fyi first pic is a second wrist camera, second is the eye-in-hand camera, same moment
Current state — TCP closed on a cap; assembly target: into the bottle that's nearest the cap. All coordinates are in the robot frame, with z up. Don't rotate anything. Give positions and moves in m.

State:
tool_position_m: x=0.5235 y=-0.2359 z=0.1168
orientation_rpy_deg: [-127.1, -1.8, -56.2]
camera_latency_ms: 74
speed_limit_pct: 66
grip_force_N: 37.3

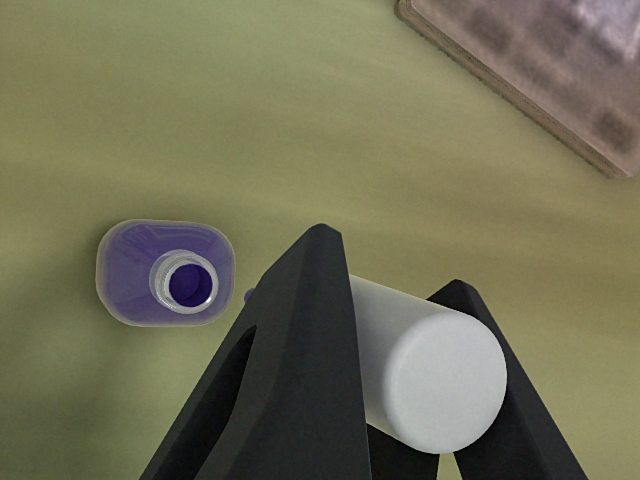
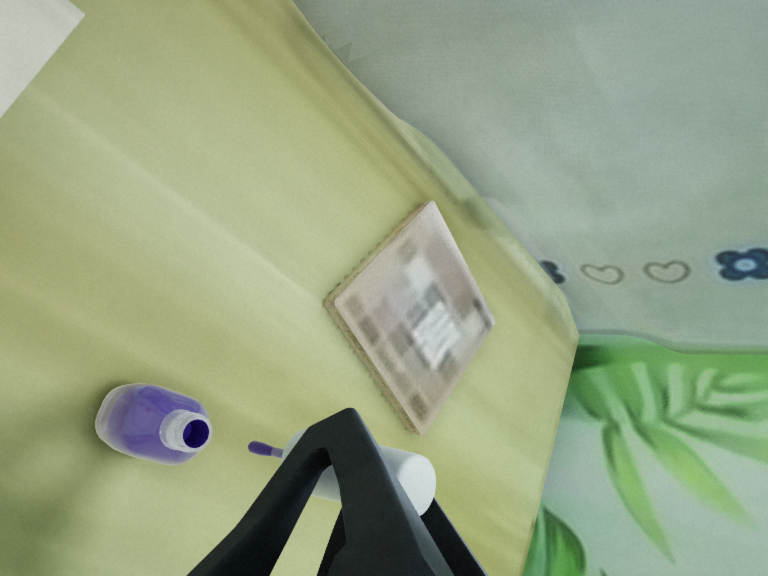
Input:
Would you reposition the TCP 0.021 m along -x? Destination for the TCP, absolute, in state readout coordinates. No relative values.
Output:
x=0.5025 y=-0.2359 z=0.1168
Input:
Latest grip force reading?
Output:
37.3 N
